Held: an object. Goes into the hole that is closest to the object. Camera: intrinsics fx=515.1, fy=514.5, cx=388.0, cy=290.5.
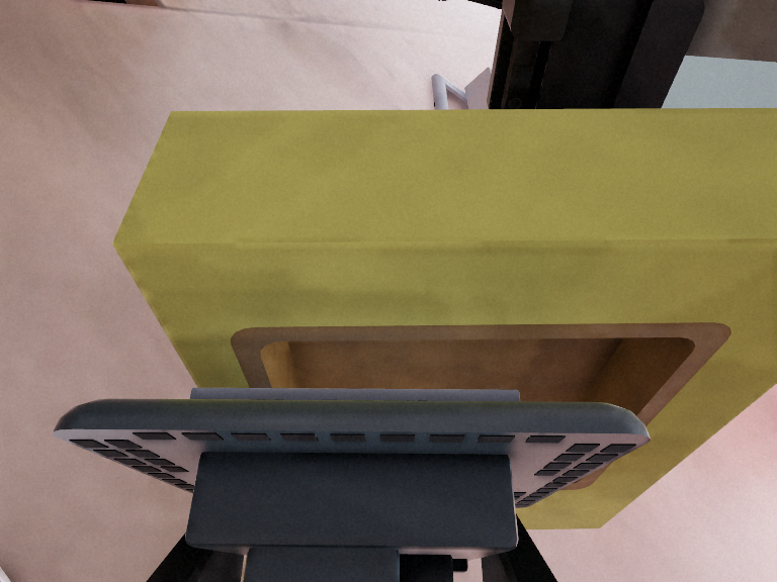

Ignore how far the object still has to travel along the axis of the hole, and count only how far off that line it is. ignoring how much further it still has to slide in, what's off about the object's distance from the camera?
it's too close

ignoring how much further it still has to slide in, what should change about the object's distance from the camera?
make it farther

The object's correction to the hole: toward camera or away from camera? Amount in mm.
Away from camera, 19.1 mm.

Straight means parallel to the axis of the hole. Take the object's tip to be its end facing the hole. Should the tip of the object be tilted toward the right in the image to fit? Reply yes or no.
no

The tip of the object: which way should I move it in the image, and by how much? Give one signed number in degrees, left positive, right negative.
2°

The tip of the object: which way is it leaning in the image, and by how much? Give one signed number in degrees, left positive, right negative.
-2°

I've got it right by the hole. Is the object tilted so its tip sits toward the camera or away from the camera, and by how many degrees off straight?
Tip toward the camera, 9°

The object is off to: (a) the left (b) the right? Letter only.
a

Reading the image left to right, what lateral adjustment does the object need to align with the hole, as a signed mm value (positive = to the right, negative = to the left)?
+20.7 mm
